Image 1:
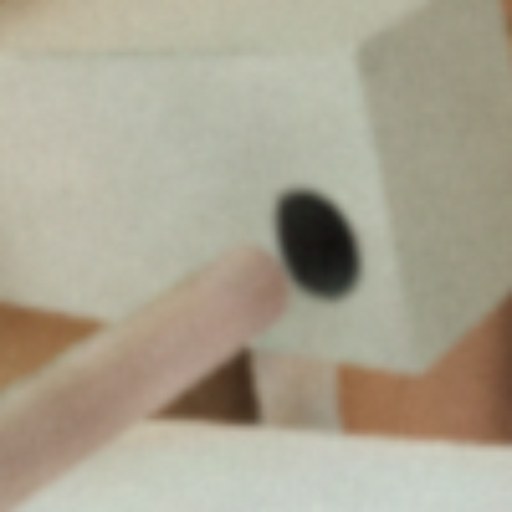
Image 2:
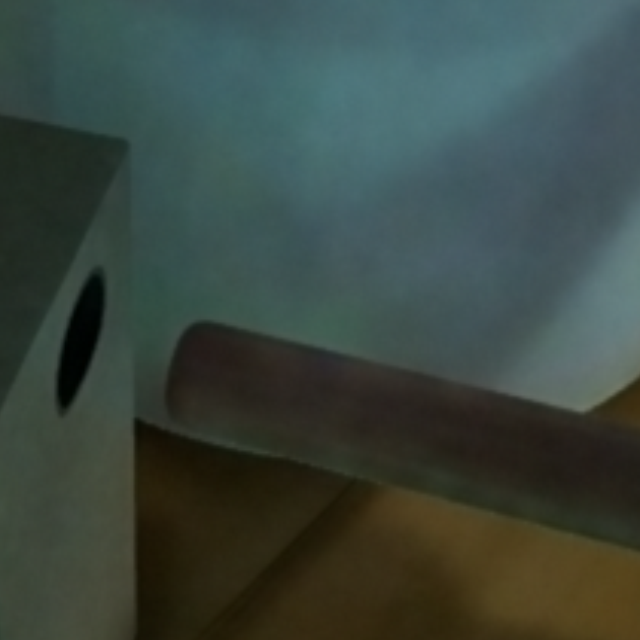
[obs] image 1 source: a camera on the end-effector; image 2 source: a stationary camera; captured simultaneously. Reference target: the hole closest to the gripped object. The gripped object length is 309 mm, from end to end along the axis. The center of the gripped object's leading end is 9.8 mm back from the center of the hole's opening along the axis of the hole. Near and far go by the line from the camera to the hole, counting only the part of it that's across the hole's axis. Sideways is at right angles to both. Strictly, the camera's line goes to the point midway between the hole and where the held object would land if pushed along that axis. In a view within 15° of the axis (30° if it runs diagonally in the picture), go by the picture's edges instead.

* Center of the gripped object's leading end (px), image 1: (267, 273)
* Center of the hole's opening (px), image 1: (315, 244)
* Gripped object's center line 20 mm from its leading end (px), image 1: (159, 352)
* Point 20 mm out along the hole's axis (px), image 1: (220, 313)
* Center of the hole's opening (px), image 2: (81, 341)
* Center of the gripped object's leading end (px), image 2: (169, 368)
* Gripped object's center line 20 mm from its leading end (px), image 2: (362, 415)
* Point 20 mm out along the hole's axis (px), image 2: (267, 385)
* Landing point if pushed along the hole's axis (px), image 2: (80, 346)
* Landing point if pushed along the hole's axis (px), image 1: (312, 240)
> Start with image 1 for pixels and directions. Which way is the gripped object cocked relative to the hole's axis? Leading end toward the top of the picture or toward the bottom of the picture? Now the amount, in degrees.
0.6 deg up
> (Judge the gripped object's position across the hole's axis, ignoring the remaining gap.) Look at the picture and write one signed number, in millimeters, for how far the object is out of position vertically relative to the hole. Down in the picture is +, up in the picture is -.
-1 mm
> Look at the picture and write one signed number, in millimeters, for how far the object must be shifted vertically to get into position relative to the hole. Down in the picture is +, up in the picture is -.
+1 mm
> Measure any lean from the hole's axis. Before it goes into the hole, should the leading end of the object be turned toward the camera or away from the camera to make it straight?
away
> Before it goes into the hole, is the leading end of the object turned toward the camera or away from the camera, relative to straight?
toward
